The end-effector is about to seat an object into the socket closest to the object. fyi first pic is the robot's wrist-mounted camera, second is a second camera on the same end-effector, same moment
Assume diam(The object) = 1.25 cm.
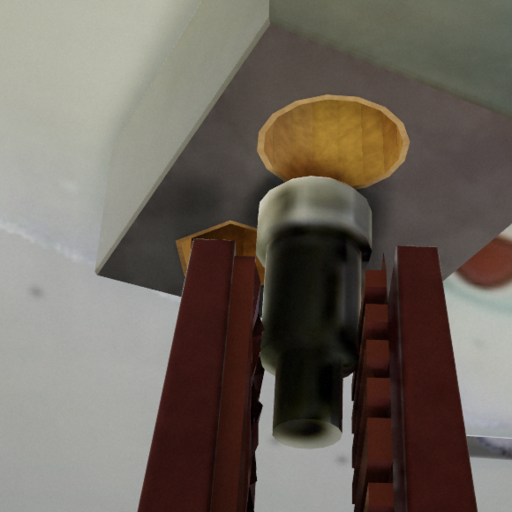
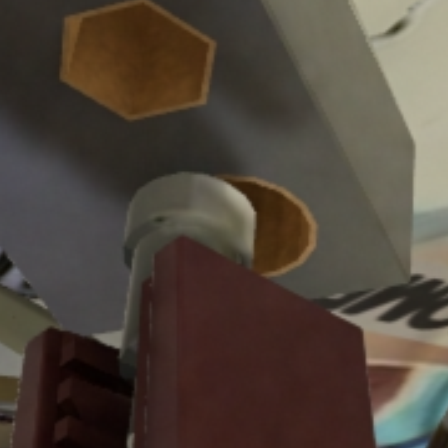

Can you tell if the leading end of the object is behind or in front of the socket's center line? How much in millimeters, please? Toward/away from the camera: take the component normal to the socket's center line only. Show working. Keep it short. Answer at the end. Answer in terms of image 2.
Image 2: leading end at (192, 208), socket at (237, 228)
Image 1: leading end at (315, 206), socket at (333, 146)
Let g be the gap along the axis, d the offset away from image 2's camera, and s the offset to the right in image 2
s ≈ -4.8 mm
In image 2 it looks -1.4 mm out along the axis: 0.77 g + 0.64 d + 0.01 s = -1.4
In image 1 it looks 6.6 mm out along the axis: 0.77 g - 0.33 d - 0.54 s = 6.6
Solving: g = 2.8 mm, d = -5.5 mm
=> In front, 5.5 mm
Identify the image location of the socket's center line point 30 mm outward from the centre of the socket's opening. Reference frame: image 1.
(337, 398)
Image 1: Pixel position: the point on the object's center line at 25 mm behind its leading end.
(308, 407)
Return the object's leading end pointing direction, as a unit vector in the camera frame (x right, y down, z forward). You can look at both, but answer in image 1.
[0.01, -0.81, 0.58]
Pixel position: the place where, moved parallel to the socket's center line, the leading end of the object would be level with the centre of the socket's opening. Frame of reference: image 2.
(196, 187)
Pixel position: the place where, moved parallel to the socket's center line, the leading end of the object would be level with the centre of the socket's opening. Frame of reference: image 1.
(315, 185)
